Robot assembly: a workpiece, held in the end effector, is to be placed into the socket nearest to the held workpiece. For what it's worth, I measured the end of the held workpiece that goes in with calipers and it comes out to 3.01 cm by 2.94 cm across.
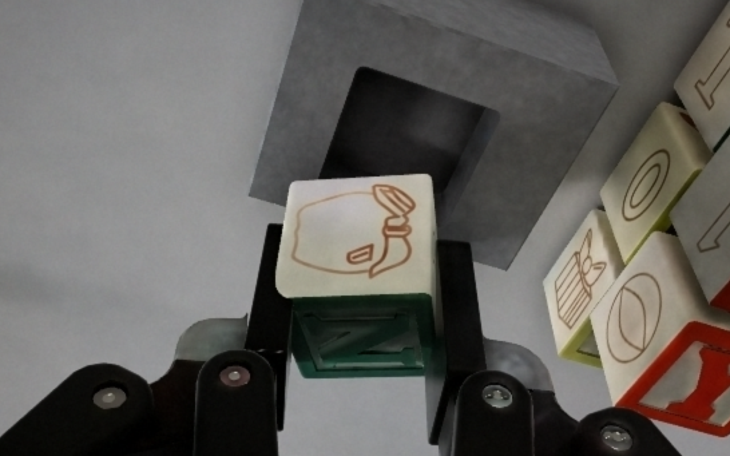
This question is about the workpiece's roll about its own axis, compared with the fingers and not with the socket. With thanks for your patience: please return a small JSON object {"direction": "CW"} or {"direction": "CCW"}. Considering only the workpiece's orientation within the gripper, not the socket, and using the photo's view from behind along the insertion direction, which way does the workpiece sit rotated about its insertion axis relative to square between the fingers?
{"direction": "CCW"}
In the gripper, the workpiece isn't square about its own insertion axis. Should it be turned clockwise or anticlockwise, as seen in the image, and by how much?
clockwise, 13°
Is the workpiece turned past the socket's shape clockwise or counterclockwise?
counterclockwise
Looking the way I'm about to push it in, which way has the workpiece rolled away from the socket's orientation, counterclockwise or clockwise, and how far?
Counterclockwise, 26°.
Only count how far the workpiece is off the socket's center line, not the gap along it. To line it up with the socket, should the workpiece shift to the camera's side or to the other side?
the camera's side
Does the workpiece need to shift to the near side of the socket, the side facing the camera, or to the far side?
near
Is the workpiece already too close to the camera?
No
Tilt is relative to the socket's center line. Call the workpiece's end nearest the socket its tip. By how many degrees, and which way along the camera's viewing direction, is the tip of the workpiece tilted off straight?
12° toward the camera
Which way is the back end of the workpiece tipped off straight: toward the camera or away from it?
The back end is tipped away from the camera.
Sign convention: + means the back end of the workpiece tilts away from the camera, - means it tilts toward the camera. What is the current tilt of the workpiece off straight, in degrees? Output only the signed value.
+12
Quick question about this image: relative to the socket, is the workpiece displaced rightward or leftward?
It's displaced leftward.
